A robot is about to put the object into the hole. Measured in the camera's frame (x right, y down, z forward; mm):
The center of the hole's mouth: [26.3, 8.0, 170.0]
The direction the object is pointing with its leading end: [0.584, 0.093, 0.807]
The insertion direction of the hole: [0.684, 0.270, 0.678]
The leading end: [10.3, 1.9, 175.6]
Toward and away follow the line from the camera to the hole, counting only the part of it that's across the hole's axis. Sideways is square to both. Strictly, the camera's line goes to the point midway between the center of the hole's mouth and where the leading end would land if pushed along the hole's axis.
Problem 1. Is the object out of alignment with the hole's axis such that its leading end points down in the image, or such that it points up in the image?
Up
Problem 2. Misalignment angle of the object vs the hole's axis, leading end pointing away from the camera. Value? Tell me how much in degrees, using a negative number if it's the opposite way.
12
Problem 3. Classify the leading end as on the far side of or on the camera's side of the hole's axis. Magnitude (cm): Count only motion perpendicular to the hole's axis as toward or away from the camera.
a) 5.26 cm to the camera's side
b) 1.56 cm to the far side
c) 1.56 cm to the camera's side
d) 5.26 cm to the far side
b
